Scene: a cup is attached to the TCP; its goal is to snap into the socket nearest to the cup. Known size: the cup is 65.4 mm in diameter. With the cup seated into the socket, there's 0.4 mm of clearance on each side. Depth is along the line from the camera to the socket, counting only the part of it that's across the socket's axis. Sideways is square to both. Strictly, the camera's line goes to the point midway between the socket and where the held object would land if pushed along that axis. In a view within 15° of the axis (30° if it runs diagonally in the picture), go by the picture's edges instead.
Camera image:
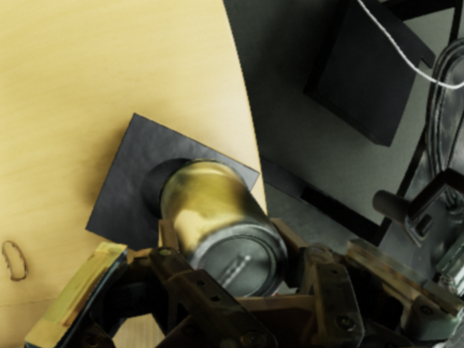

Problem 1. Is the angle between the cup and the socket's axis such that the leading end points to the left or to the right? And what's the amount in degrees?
left, 1°
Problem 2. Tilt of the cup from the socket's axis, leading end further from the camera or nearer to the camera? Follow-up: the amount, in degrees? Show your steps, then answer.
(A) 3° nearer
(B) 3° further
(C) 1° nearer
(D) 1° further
If it were straight, the cup would be seen about 18° from end-on
It's seen about 21° from end-on
Its rear end leans 21 - 18 = 3° further from the camera, so its leading end points nearer to the camera
Answer: A
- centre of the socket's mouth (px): x=181, y=200
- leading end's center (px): x=205, y=204
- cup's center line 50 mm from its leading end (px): x=219, y=233
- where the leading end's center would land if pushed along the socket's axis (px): x=201, y=196
